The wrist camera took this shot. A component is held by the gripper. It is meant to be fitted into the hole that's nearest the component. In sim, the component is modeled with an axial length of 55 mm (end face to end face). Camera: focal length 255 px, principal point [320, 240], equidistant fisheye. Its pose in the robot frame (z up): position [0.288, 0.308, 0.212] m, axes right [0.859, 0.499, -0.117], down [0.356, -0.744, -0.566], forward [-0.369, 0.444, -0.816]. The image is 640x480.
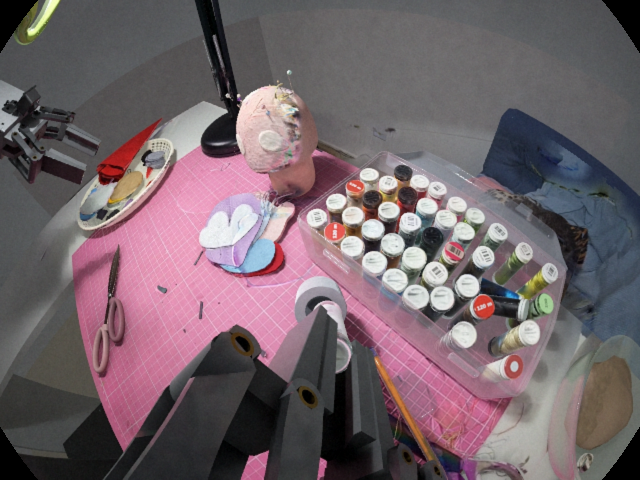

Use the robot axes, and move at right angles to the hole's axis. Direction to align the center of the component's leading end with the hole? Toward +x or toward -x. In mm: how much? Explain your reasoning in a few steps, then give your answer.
Move to the right ≈ -3.9 mm, along [0.80, 0.60, -0.06]
Move further from the camera ≈ 0.0 mm, along [0.43, -0.63, -0.65]
x: -3.9 × 0.8 + 0.0 × 0.43 = -3.1 mm
Answer: -x, 3.1 mm

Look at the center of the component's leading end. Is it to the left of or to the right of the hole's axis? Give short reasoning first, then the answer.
Leading end at [327, 315], hole at [320, 311]
Gap along the axis ≈ 8.3 mm
Pushed straight in, it lands at [326, 310]
Its miss has a component of 5.8 px to the right
Scale that way ≈ 1.48 px/mm
Offset = 5.8 / 1.48 = 3.9 mm
Answer: Right

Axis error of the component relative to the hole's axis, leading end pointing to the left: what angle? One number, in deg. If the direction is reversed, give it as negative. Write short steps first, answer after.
Leading end at [327, 315]
10 mm back along its center line: [328, 320]
If it were straight, that would be at [328, 321]
The difference has a component of 0.1 px to the left
At about 1.65 px/mm, that's 0.1 / 1.65 = 0.1 mm
Its back end leans asin(0.1 / 10) = 1° that way, so its leading end points to the right
Answer: -1

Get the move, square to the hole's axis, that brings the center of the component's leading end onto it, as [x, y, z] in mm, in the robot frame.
[-3.1, -2.4, 0.2]

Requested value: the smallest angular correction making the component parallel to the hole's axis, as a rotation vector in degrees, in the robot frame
[3, 3, 0]

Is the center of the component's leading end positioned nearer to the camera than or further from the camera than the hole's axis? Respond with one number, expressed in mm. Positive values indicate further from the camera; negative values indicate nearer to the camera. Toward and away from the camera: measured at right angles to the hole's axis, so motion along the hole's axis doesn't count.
0.0

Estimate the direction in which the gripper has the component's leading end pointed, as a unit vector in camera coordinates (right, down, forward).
[-0.02, -0.03, 1.00]

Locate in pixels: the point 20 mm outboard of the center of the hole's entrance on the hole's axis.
[322, 323]

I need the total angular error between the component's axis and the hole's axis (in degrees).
4°
